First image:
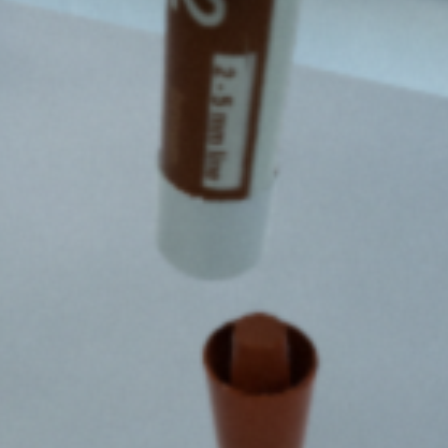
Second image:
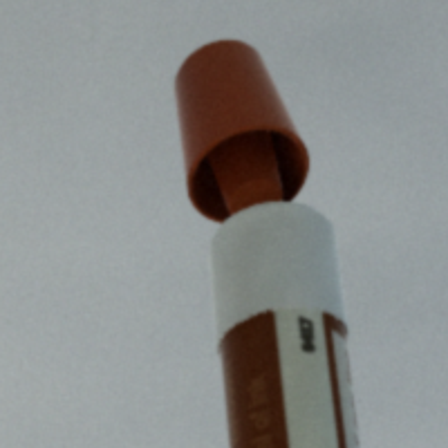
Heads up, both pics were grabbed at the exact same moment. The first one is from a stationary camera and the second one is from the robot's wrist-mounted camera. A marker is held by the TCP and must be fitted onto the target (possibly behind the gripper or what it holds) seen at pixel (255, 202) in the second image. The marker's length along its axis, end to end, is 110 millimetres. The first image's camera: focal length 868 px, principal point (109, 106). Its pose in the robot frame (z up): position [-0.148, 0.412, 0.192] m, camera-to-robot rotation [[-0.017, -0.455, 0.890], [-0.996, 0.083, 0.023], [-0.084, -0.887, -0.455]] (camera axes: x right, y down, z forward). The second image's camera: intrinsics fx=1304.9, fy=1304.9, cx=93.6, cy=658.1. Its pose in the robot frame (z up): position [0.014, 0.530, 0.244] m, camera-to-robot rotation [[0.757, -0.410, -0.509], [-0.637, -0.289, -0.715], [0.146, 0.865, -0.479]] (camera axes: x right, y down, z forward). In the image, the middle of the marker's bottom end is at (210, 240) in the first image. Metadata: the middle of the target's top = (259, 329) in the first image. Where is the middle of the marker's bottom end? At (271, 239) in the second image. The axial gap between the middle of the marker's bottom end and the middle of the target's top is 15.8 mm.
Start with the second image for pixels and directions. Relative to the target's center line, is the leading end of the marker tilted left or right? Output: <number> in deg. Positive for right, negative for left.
8.5
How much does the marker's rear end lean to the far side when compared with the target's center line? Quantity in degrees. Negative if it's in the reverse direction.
7.7
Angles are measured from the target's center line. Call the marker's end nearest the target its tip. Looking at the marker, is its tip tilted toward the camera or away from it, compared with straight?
toward
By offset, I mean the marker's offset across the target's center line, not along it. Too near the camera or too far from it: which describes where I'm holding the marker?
Too near the camera.
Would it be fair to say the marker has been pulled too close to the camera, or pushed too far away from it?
pulled
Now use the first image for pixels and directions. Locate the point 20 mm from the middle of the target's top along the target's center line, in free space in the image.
(259, 227)
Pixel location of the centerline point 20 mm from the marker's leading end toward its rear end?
(218, 143)
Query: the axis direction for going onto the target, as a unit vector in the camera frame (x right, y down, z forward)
[0.08, 0.89, 0.45]
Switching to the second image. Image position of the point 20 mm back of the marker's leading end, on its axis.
(284, 364)
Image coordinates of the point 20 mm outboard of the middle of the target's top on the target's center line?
(284, 300)
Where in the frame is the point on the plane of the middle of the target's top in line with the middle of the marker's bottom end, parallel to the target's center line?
(248, 162)
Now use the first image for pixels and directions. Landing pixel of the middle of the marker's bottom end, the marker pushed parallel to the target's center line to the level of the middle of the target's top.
(213, 318)
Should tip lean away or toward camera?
toward
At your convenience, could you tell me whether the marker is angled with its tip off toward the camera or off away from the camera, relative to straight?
Away
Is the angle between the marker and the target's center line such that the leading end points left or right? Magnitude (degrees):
left, 5.3°
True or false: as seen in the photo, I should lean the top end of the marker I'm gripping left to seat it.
True
